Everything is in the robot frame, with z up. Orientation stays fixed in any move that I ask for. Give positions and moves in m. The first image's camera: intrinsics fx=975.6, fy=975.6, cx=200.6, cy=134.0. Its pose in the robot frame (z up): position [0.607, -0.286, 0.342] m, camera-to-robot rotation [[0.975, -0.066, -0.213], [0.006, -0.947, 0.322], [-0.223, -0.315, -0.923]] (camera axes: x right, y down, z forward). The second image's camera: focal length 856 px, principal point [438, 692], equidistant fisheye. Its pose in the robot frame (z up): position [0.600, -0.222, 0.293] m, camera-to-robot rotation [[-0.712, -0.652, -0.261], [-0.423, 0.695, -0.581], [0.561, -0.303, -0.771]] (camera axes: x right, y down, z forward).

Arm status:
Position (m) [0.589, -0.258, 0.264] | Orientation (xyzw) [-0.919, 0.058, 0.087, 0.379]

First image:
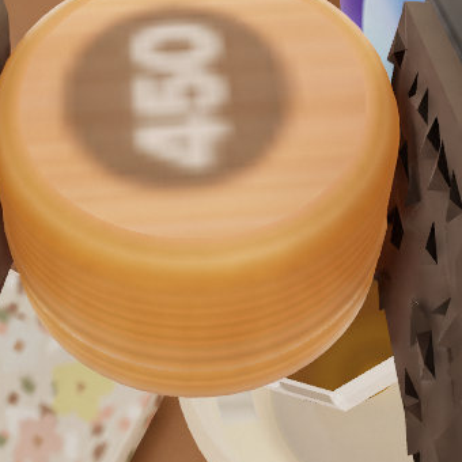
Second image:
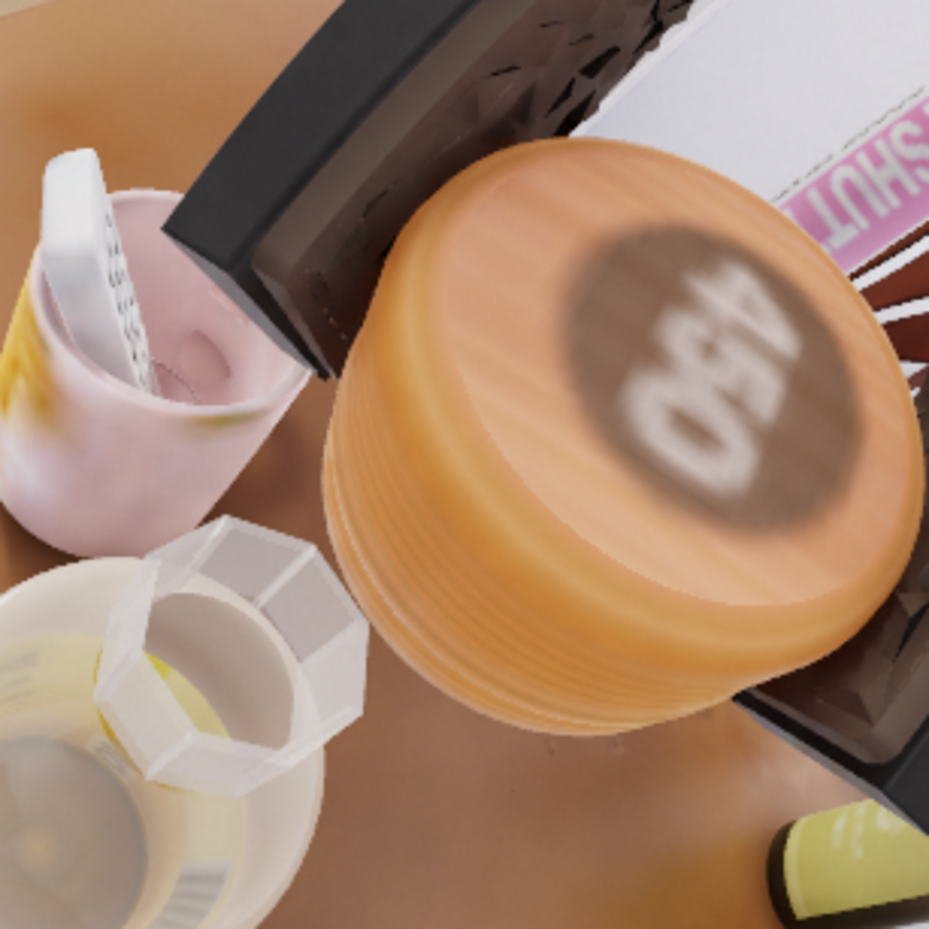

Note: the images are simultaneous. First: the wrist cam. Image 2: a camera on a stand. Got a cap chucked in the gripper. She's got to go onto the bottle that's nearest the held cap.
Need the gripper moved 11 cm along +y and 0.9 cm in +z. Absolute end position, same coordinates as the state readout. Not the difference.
[0.589, -0.148, 0.273]
